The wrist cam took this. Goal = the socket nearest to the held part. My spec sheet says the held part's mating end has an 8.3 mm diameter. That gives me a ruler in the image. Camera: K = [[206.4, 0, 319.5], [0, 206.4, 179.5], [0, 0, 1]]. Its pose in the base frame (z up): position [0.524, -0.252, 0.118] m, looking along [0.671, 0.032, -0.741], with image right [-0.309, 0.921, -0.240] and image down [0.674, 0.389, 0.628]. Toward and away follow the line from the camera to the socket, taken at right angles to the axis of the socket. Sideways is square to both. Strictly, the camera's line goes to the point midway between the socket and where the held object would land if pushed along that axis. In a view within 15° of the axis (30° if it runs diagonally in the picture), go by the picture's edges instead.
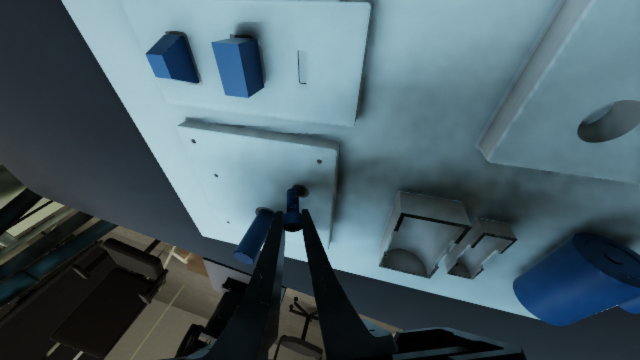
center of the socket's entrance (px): (300, 191)
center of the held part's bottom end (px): (292, 191)
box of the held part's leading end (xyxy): [286, 187, 298, 194]
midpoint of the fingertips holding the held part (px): (290, 212)
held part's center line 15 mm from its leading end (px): (292, 209)
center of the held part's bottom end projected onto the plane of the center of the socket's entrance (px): (294, 188)
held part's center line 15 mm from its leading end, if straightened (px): (284, 206)

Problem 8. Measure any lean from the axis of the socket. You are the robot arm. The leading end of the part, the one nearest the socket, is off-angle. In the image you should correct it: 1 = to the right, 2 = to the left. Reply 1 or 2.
1

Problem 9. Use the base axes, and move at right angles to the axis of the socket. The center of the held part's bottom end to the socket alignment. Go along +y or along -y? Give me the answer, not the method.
+y

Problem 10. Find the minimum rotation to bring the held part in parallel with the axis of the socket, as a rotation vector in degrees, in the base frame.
[21, -4, 0]

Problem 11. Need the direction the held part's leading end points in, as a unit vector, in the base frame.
[-0.07, -0.36, -0.93]

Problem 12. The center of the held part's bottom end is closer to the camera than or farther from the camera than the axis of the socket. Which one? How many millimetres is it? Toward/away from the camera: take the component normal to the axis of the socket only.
0.2 mm closer
